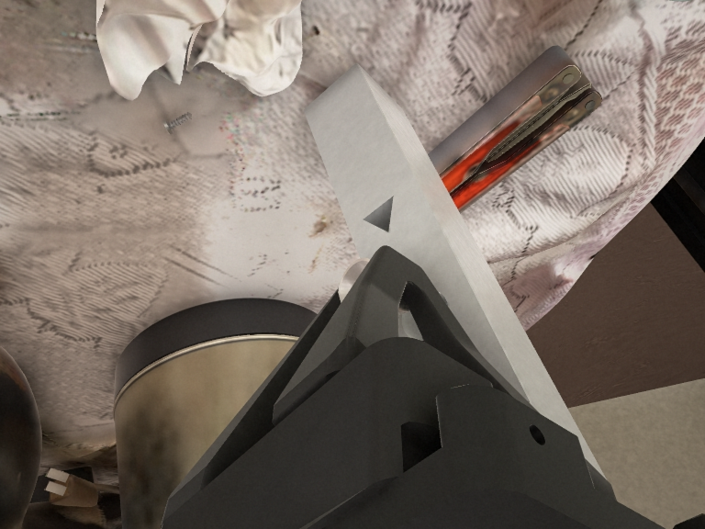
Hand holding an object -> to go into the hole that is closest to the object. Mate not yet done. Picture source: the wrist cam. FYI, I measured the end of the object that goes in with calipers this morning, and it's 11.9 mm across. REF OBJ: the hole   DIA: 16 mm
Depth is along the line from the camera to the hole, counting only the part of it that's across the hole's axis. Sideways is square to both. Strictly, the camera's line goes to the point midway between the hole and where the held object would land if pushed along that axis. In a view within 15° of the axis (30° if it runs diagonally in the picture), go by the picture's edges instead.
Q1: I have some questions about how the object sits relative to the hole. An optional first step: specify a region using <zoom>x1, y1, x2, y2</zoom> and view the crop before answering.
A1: <zoom>380, 280, 480, 380</zoom>
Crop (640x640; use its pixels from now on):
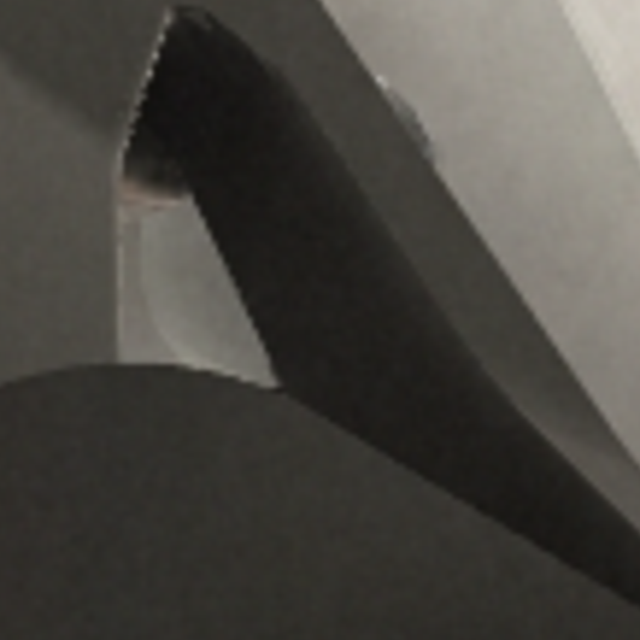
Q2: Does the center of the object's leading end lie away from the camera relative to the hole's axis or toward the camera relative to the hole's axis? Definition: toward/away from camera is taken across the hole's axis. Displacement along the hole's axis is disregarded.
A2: toward
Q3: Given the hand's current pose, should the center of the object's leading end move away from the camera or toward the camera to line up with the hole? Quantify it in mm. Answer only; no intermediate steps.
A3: away, 1.5 mm
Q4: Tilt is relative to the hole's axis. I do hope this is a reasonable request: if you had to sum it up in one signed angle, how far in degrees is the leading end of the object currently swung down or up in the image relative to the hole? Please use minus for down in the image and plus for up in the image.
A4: +7°
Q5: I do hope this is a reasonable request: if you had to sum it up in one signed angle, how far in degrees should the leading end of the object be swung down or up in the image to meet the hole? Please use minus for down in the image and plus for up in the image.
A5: -7°
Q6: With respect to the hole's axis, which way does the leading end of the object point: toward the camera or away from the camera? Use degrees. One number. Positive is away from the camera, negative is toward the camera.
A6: -7
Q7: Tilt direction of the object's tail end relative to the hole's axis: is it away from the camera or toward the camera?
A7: away
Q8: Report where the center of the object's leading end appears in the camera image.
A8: [165, 156]
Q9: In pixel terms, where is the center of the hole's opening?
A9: [285, 222]
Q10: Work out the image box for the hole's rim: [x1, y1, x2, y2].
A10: [138, 59, 438, 388]
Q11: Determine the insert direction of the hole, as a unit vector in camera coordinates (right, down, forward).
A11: [0.60, 0.37, 0.71]
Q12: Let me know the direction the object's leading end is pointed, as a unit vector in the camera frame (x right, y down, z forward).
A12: [0.73, 0.30, 0.61]
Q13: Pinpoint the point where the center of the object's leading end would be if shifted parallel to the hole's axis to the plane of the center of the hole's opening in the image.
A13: [305, 241]
